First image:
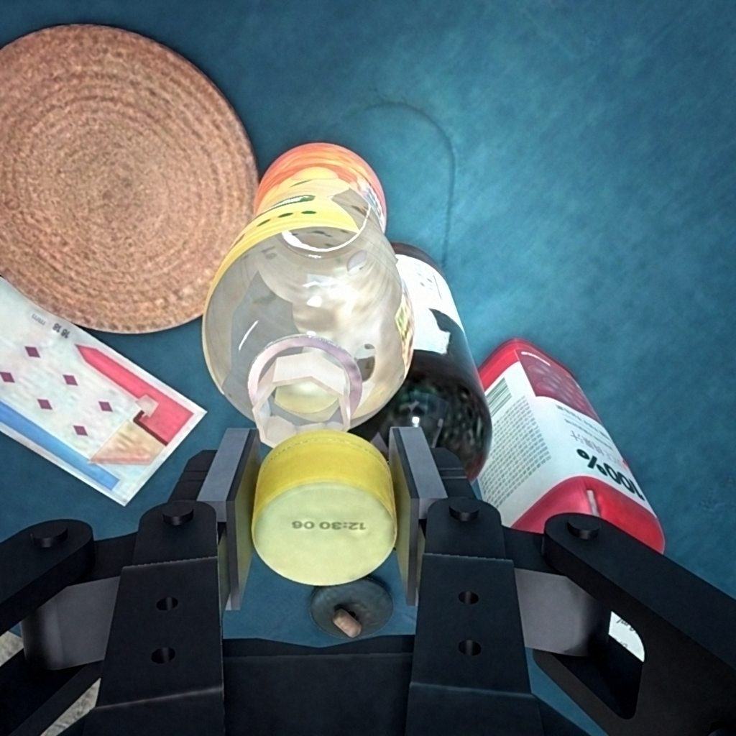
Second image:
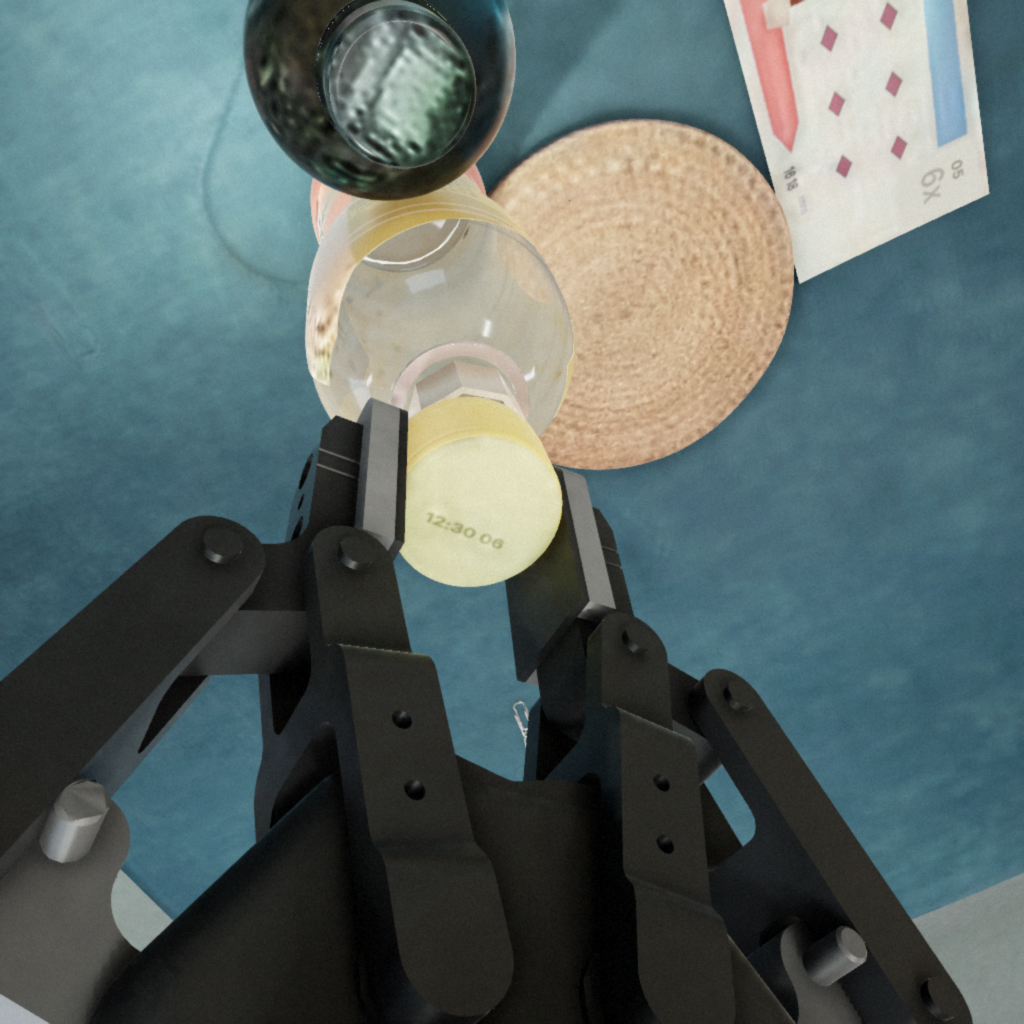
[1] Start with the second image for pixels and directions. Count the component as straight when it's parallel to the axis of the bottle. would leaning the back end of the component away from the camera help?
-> yes
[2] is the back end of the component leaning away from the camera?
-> no
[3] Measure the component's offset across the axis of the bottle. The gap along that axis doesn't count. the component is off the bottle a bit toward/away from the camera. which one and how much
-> toward, 6 mm
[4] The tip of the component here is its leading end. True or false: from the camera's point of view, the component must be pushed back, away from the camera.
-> True
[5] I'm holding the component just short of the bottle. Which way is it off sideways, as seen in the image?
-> Left.
